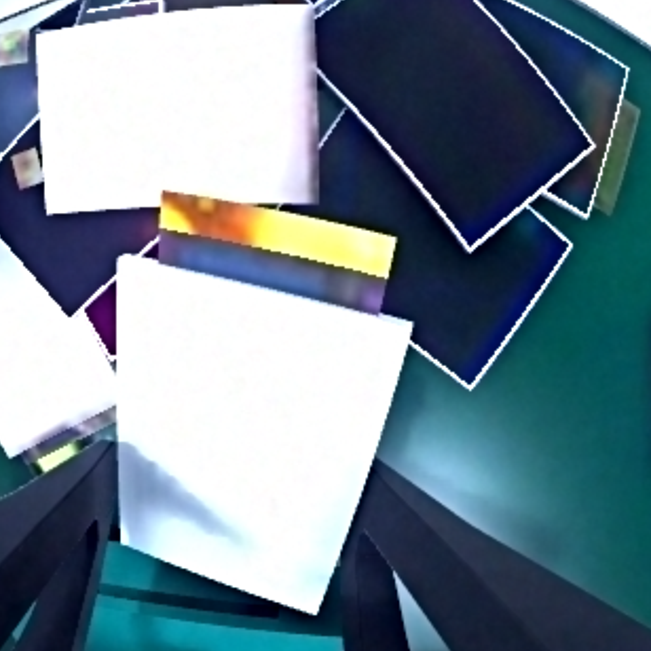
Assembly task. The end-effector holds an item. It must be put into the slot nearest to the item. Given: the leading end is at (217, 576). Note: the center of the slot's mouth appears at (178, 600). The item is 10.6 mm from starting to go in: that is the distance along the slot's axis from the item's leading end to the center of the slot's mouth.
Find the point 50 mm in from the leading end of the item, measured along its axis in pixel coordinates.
(249, 368)
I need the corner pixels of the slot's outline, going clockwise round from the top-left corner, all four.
(86, 580), (279, 606), (278, 619), (82, 591)
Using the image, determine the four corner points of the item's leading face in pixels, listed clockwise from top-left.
(128, 536), (316, 605), (313, 615), (122, 544)
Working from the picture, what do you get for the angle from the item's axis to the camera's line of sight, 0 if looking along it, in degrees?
38.3°
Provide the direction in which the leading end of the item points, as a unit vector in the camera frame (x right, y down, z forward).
[-0.09, 0.83, 0.55]
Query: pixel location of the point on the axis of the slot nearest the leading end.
(174, 572)
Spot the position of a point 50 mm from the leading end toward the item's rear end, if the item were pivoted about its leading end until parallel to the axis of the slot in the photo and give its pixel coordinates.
(209, 365)
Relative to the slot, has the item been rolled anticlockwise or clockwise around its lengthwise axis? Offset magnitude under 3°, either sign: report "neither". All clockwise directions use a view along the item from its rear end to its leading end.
Clockwise
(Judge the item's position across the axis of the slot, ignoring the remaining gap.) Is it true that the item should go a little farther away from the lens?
Yes
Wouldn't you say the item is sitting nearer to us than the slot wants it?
Yes
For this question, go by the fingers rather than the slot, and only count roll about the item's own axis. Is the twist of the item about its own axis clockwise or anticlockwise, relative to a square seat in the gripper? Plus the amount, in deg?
Clockwise, 18.8°
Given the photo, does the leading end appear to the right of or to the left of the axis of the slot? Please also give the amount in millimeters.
Right, 8.7 mm
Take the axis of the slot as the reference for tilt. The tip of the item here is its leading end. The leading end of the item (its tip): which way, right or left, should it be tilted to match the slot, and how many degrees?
Right, 6.8°
